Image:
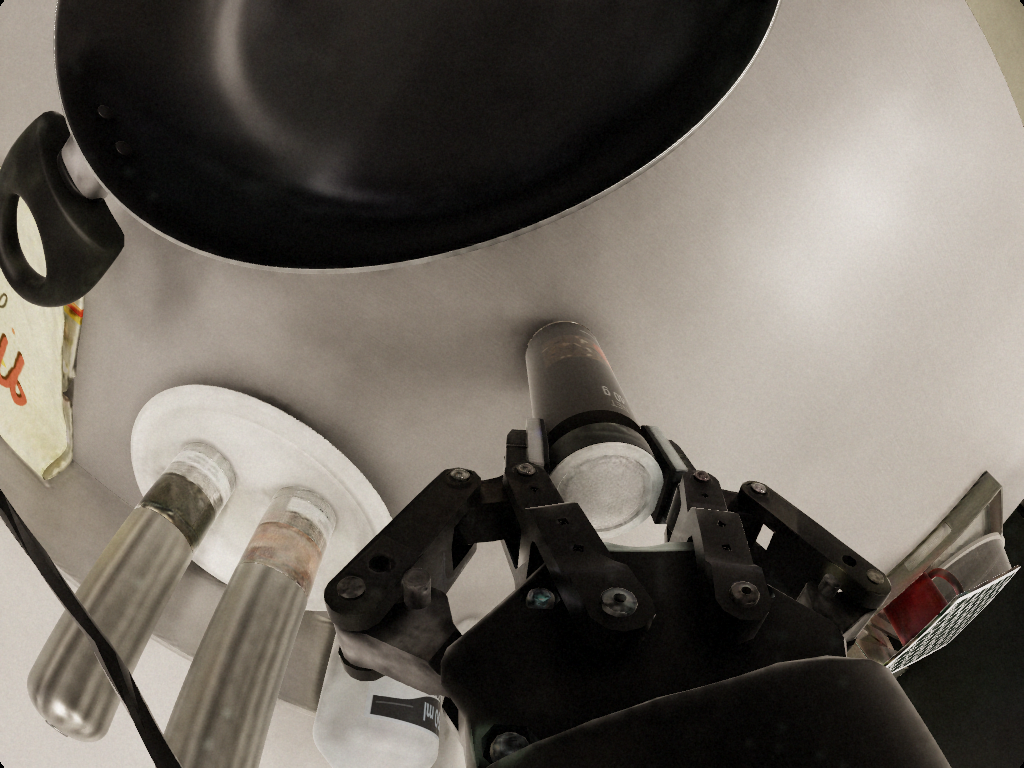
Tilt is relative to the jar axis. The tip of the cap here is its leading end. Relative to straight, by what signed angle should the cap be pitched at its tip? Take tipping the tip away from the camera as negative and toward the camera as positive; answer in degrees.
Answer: +4°
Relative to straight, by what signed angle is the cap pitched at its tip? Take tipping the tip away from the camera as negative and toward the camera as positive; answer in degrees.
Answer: -4°
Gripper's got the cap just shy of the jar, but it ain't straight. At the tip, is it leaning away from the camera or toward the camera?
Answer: Away
